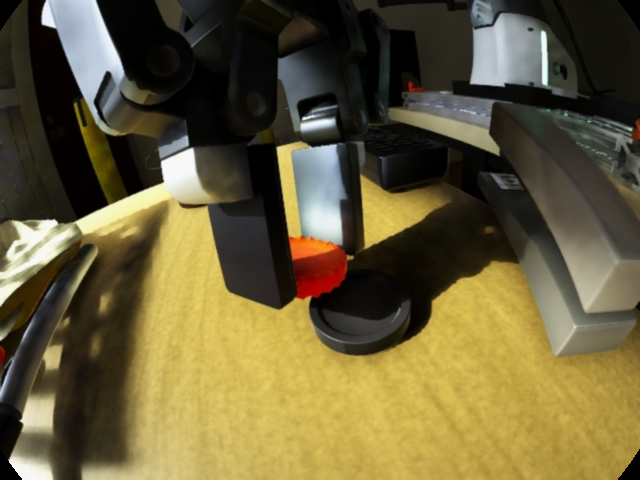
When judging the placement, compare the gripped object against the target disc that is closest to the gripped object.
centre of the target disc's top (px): [359, 301]
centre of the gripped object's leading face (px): [295, 272]
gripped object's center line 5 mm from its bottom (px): [294, 258]
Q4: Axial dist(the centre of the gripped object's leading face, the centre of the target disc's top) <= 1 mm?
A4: no
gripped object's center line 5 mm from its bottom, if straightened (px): [292, 260]
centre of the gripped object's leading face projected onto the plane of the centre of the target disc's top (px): [301, 291]
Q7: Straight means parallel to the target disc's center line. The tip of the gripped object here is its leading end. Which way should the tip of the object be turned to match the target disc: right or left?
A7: Right
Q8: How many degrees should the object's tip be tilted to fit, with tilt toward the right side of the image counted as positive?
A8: 10.0°
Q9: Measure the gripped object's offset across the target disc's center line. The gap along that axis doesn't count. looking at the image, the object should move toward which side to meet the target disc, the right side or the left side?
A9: the right side
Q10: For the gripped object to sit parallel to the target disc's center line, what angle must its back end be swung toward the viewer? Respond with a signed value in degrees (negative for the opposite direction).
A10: +9.0
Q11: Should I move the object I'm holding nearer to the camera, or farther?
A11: I should move it nearer.
